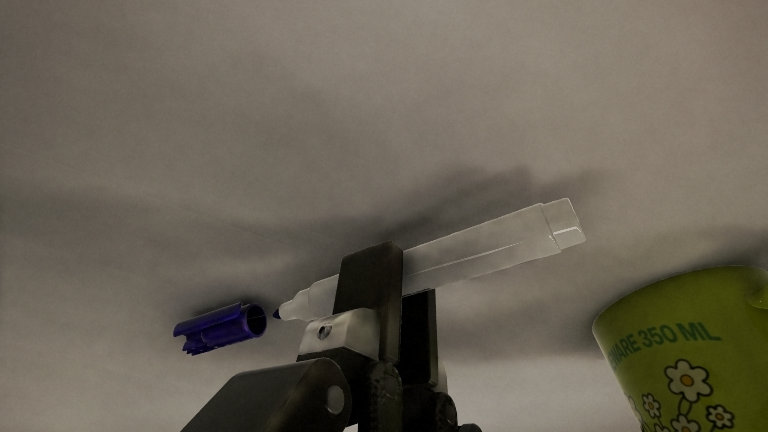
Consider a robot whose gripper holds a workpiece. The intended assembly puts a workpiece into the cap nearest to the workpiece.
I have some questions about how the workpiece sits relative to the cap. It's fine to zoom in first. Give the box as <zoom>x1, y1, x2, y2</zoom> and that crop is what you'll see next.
<zoom>190, 250, 330, 390</zoom>
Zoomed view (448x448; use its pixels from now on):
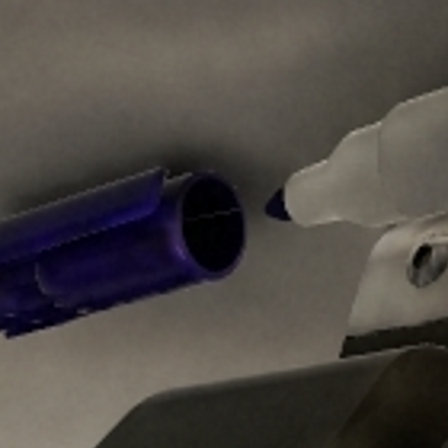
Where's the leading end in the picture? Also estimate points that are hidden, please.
[267, 210]
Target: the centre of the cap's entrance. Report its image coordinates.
[213, 223]
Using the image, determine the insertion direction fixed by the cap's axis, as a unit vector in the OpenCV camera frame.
[-0.92, 0.30, 0.25]
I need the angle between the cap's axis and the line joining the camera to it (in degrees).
52
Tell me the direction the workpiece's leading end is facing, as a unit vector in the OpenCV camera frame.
[-0.81, 0.35, 0.47]
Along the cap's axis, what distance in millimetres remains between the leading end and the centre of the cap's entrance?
12.5 mm
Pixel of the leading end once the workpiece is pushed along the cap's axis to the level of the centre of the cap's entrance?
[192, 231]
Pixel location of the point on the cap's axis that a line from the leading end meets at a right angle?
[287, 203]
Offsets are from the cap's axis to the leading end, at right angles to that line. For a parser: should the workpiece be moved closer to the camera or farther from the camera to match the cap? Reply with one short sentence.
It should be moved farther from the camera.
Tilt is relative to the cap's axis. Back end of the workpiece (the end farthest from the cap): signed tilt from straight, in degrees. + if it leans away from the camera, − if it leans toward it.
-14°
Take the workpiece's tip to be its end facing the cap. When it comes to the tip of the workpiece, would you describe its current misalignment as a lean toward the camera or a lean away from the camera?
Away
